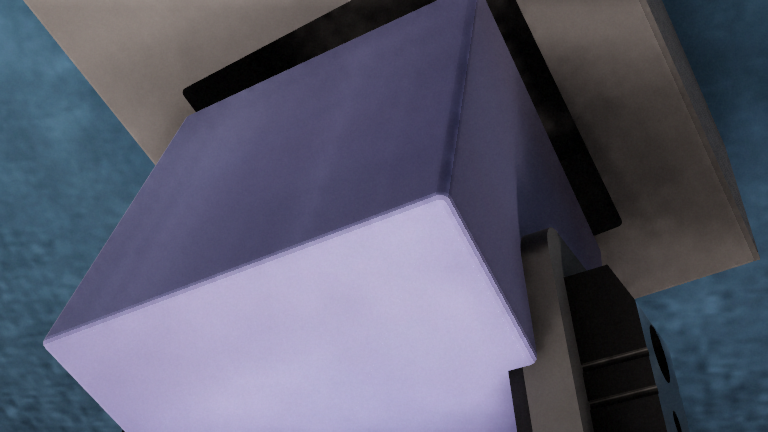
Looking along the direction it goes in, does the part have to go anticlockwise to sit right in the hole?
Yes

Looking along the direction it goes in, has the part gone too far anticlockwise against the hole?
No

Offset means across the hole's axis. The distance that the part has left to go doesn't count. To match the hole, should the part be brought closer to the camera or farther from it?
Closer

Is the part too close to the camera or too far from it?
Too far

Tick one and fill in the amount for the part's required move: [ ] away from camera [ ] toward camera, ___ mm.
Toward camera, 3 mm
